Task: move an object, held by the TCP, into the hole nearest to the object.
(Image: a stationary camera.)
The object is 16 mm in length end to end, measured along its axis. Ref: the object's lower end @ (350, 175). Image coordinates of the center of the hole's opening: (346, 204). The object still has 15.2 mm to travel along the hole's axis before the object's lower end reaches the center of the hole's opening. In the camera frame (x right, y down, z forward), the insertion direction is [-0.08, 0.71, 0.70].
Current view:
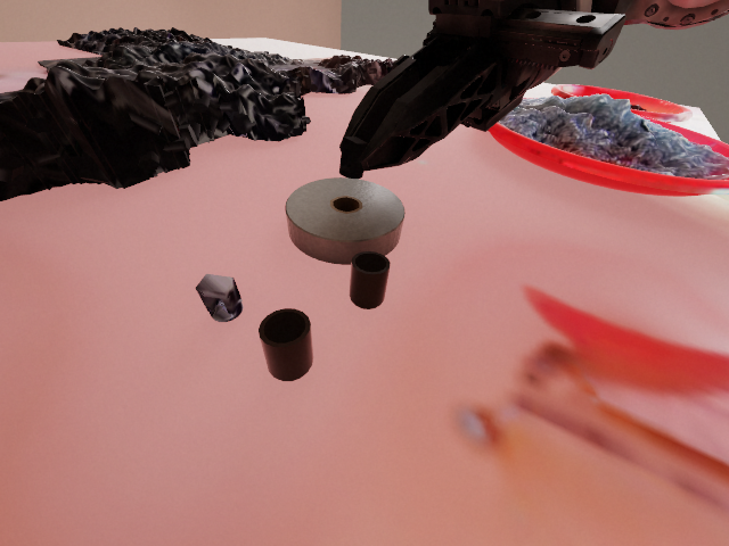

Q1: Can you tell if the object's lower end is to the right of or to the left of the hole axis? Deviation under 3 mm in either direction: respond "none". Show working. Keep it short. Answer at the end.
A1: Bottom at (350, 175), hole at (346, 204)
Gap along the axis ≈ 15.2 mm
Pushed straight in, it lands at (349, 202)
Its miss has a component of 3.2 px to the right
Scale that way ≈ 1.91 px/mm
Offset = 3.2 / 1.91 = 1.7 mm
Answer: none
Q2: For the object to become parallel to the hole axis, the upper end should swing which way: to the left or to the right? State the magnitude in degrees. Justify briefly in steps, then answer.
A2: Bottom at (350, 175)
10 mm back along its center line: (354, 153)
If it were straight, that would be at (351, 154)
The difference has a component of 2.4 px to the right
At about 2.17 px/mm, that's 2.4 / 2.17 = 1.1 mm
Its upper end leans asin(1.1 / 10) = 6° that way, so its bottom points to the left
Answer: left, 6 degrees
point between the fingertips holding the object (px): (349, 160)
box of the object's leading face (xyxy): [339, 170, 362, 179]
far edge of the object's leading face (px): (350, 171)
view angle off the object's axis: 71 degrees
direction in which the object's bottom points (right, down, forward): [-0.18, 0.76, 0.62]
